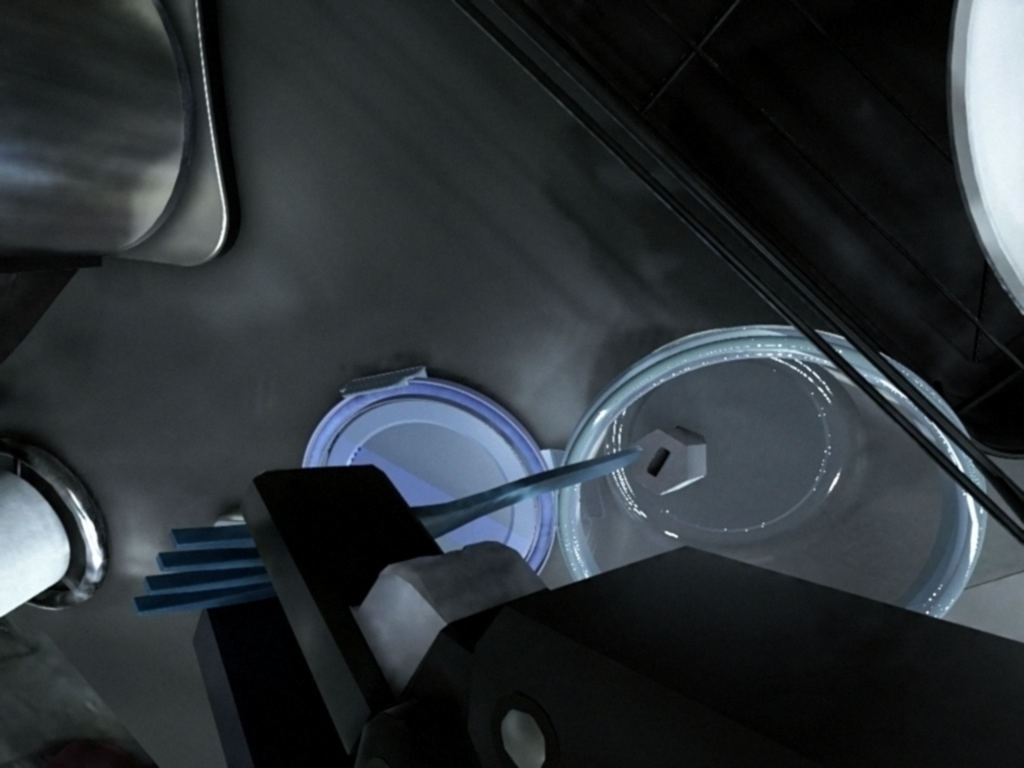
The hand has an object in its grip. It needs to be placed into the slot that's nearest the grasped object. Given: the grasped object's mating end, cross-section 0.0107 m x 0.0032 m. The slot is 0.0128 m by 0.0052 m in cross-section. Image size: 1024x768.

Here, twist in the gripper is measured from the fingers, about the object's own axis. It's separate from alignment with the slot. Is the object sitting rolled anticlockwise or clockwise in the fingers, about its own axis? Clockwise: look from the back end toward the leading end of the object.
clockwise
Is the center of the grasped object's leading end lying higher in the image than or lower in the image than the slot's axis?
higher
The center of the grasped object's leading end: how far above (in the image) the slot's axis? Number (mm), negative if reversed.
3.9
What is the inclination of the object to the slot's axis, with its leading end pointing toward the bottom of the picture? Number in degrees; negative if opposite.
-3
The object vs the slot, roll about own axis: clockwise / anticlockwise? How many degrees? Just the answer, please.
clockwise, 17°
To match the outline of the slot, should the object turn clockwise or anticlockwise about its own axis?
anticlockwise
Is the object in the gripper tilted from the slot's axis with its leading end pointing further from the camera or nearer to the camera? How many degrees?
nearer, 2°
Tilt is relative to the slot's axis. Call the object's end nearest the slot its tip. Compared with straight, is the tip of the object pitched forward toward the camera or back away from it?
The tip is pitched forward toward the camera.
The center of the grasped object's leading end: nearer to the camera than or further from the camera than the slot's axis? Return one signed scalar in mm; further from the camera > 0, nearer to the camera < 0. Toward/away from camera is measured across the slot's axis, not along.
0.5
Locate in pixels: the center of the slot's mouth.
[657, 461]
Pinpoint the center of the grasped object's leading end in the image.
[635, 454]
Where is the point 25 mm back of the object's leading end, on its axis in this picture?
[609, 461]
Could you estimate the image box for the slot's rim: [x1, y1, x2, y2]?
[647, 447, 669, 476]
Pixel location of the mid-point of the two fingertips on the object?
[288, 543]
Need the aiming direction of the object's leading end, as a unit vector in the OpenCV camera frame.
[0.56, 0.01, 0.83]
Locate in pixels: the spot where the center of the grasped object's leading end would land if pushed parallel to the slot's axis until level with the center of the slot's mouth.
[655, 452]
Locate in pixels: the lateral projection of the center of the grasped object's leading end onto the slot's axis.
[638, 464]
